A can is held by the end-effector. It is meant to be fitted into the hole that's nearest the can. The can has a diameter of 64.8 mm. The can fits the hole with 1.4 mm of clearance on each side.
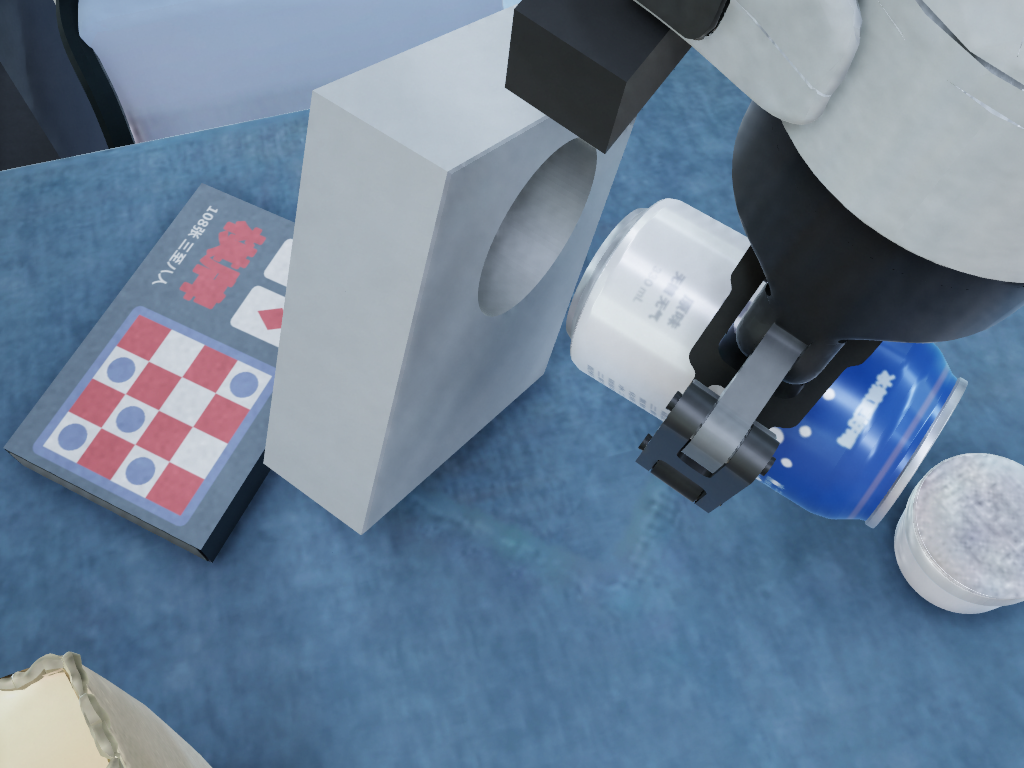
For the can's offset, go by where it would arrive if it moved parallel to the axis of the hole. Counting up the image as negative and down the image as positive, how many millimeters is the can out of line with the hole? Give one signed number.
+1 mm
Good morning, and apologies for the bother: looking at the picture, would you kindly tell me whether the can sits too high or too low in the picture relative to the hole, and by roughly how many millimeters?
Too low, by 1 mm
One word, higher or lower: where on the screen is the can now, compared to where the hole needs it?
lower
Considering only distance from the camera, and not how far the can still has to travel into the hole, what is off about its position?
It is too far from the camera
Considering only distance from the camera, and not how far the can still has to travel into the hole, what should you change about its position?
Move it closer to the camera
